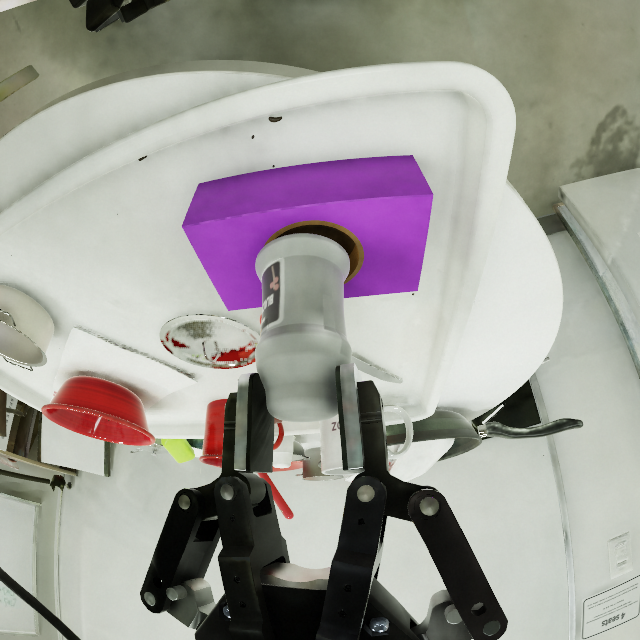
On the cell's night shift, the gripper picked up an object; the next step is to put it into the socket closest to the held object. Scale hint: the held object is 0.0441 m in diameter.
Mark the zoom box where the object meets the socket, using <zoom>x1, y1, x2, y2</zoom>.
<zoom>70, 150, 440, 520</zoom>
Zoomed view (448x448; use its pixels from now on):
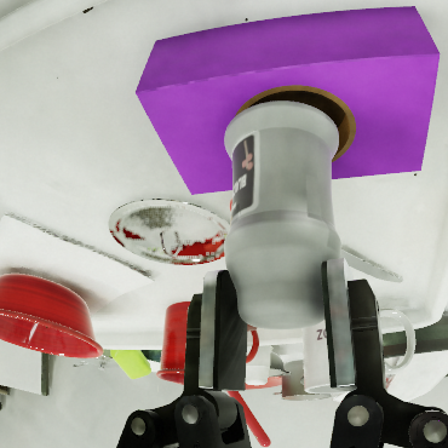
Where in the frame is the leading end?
(281,138)
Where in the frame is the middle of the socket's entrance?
(294,133)
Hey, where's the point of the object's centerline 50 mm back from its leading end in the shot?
(282,260)
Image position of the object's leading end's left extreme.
(225,140)
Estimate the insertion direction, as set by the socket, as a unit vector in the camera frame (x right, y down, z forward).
[-0.04, -0.83, 0.56]
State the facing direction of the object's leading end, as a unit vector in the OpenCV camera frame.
[-0.03, -0.88, 0.48]
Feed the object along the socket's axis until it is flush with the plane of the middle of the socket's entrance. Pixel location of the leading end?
(281,129)
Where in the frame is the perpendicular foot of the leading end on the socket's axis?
(294,142)
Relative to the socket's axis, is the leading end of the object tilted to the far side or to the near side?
near side
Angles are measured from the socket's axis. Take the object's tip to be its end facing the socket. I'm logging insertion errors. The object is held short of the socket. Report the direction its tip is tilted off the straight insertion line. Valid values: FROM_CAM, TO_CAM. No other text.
TO_CAM
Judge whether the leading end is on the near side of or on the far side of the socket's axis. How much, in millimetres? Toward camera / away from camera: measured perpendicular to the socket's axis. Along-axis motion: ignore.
near side, 2 mm
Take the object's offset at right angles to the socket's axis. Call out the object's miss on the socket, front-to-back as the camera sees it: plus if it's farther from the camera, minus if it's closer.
-2 mm
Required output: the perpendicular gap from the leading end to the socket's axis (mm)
5 mm
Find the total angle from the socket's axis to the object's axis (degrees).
5°
